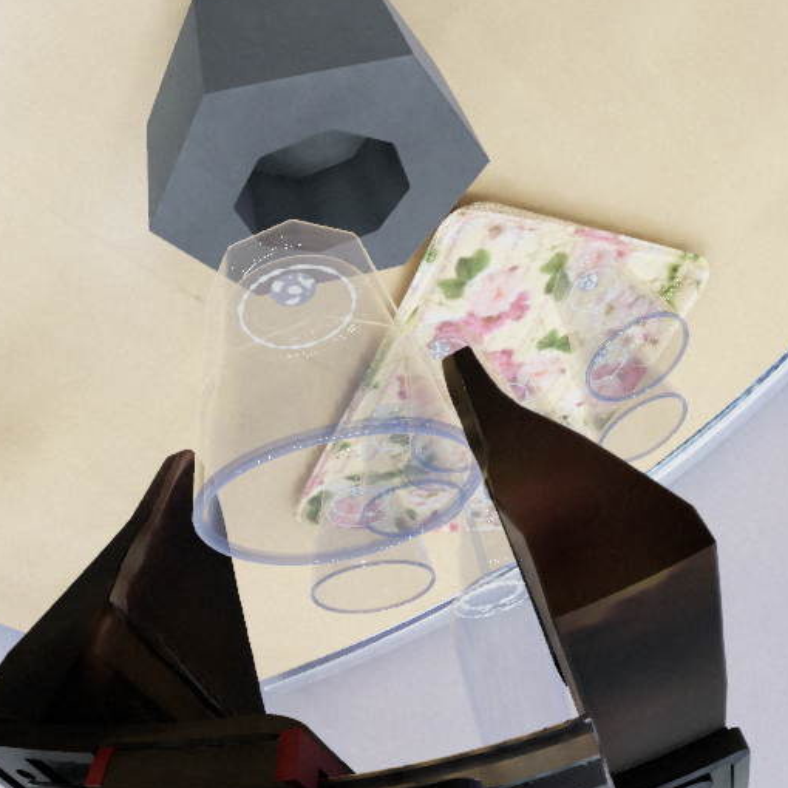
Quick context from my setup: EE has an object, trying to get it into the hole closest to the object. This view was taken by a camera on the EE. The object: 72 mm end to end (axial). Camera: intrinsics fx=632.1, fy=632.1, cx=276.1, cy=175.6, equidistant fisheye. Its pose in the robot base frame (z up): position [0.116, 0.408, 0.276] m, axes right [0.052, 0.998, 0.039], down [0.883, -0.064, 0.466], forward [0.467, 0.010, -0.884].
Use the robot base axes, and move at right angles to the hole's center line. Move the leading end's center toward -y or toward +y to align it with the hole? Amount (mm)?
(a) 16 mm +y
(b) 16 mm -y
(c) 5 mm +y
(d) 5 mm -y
a
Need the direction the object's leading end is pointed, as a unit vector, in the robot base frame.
[-0.11, -0.09, -0.99]
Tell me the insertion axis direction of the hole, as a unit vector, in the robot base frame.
[-0.31, -0.10, -0.94]
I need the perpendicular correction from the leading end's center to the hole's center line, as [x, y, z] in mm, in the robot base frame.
[0.2, 16.0, -1.8]
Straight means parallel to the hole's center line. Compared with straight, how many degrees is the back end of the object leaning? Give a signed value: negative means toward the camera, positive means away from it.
-12°
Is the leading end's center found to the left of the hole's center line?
yes
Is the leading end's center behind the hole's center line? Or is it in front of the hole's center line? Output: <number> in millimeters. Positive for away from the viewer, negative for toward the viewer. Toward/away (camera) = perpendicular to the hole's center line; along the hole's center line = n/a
-3
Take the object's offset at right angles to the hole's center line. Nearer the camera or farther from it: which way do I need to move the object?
Farther from it.
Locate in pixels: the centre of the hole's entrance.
(324, 197)
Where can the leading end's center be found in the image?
(292, 283)
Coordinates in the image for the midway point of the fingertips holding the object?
(341, 456)
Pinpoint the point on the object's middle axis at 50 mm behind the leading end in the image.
(324, 427)
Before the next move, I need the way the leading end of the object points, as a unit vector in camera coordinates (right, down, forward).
[-0.13, -0.55, 0.82]
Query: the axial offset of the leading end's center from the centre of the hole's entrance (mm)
32 mm
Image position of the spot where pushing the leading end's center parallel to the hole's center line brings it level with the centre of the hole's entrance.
(275, 202)
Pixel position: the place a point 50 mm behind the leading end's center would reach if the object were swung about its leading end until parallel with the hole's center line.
(326, 446)
